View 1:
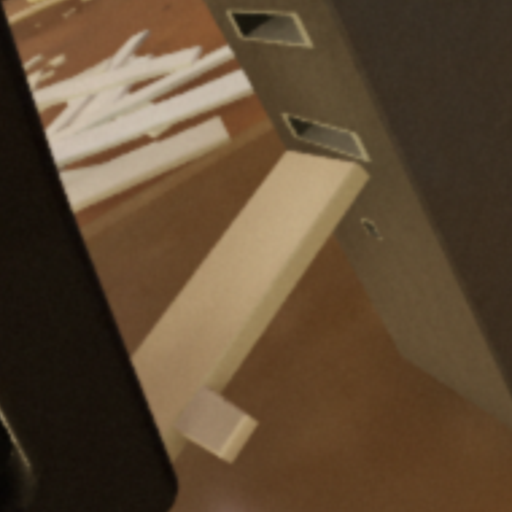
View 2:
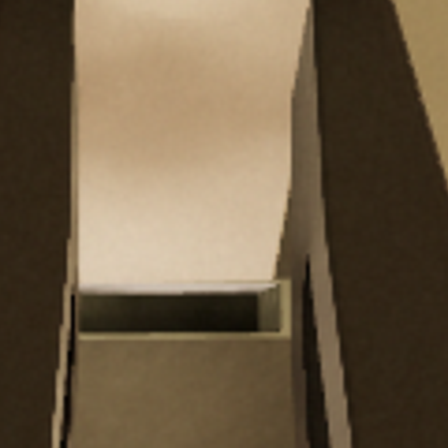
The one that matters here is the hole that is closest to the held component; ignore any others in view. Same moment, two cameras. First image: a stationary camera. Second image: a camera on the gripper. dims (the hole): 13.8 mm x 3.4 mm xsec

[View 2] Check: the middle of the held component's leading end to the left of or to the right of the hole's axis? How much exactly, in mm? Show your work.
Leading end at [175, 264], hole at [178, 308]
Gap along the axis ≈ 1.2 mm
Pushed straight in, it lands at [173, 265]
Its miss has a component of 5.1 px to the left
Scale that way ≈ 15.02 px/mm
Offset = 5.1 / 15.02 = 0.3 mm
=> left, 0.3 mm
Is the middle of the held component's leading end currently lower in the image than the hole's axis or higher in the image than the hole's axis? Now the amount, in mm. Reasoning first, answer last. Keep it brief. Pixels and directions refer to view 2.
Leading end at [175, 264], hole at [178, 308]
Gap along the axis ≈ 1.2 mm
Pushed straight in, it lands at [173, 265]
Its miss has a component of 42.6 px toward the top of the picture
Scale that way ≈ 15.15 px/mm
Offset = 42.6 / 15.15 = 2.8 mm
=> higher, 2.8 mm
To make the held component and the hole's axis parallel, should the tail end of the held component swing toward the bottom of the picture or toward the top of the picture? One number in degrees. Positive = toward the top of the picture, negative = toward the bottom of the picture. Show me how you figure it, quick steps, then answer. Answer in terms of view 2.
Leading end at [175, 264]
30 mm back along its center line: [178, 103]
If it were straight, that would be at [236, 225]
The difference has a component of 123.8 px toward the top of the picture
At about 18.07 px/mm, that's 123.8 / 18.07 = 6.9 mm
Its tail end leans asin(6.9 / 30) = 13° that way, so its leading end points toward the bottom of the picture
=> -13
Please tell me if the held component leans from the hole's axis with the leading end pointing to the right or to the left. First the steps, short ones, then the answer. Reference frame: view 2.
Leading end at [175, 264]
30 mm back along its center line: [178, 103]
If it were straight, that would be at [236, 225]
The difference has a component of 54.9 px to the left
At about 18.02 px/mm, that's 54.9 / 18.02 = 3.0 mm
Its tail end leans asin(3.0 / 30) = 6° that way, so its leading end points to the right
=> right
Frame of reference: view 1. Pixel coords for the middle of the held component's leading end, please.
[326, 161]
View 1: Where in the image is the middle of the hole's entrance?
[322, 135]
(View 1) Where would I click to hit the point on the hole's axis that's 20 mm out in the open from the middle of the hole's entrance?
[183, 247]
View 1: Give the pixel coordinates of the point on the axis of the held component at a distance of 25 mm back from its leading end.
[193, 348]
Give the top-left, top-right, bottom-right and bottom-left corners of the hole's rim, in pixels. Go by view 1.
[285, 115], [351, 133], [363, 158], [297, 137]
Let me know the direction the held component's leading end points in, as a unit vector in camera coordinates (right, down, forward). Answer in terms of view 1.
[0.55, -0.76, 0.34]
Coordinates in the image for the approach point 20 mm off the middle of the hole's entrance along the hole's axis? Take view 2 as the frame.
[216, 289]
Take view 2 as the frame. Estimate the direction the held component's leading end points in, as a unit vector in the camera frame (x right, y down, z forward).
[0.00, 0.38, 0.93]
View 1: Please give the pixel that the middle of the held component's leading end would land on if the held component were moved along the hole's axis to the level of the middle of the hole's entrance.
[334, 155]
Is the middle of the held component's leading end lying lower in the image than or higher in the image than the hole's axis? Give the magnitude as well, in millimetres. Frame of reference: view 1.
lower, 2.6 mm
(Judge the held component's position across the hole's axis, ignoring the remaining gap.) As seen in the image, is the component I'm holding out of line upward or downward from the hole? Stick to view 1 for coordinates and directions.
downward
